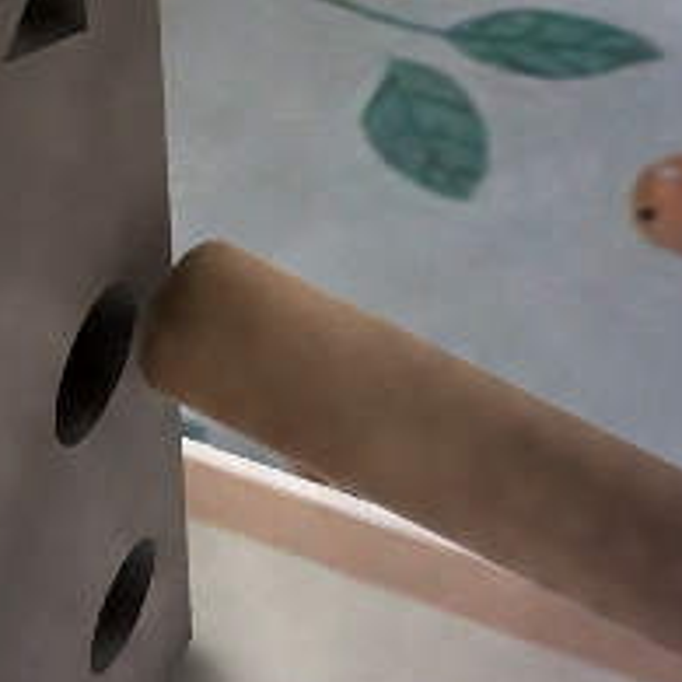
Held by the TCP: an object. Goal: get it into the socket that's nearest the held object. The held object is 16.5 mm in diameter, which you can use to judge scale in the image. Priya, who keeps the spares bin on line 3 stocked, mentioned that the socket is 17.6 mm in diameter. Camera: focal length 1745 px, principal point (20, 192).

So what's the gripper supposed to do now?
Tilt the object's rear end 7° up in the image and 18° toward the camera, pivoting on its leading end. Move the object 8 mm down in the image and 1 mm toward the camera. Then slide it straight in.

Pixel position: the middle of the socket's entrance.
(96, 363)

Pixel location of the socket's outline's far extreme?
(122, 371)

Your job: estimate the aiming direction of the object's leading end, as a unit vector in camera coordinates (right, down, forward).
[-0.89, -0.45, 0.09]

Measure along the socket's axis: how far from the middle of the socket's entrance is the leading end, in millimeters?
3 mm

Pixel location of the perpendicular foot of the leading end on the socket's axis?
(121, 372)

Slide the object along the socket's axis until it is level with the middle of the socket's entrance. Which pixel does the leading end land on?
(127, 288)
